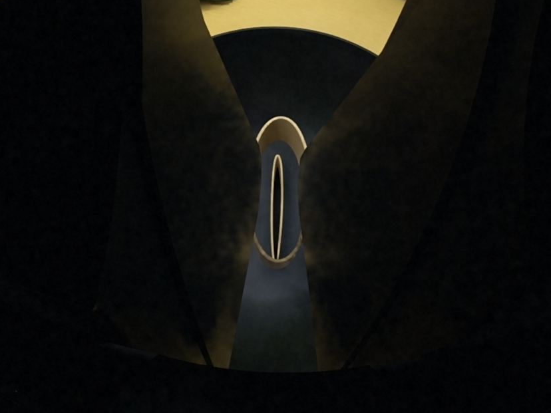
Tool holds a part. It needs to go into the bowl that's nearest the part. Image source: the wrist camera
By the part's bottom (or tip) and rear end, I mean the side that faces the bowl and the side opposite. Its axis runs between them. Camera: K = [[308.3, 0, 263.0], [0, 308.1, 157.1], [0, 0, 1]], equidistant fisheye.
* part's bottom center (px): (277, 199)
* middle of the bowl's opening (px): (280, 183)
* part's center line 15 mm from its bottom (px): (279, 182)
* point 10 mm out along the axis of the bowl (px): (281, 175)
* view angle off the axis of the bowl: 17°
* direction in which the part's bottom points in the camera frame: [0.00, 0.47, 0.88]
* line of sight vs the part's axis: 21°
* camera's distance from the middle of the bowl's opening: 11.9 cm
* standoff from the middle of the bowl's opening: 3.1 mm
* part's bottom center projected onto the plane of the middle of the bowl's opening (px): (277, 201)
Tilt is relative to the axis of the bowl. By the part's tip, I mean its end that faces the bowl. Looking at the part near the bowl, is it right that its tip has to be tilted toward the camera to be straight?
No
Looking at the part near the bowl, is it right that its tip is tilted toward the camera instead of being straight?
Yes
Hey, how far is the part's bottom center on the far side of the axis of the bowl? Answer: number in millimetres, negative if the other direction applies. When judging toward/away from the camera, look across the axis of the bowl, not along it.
-7.0
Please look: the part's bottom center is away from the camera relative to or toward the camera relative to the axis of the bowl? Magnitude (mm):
toward, 7.0 mm
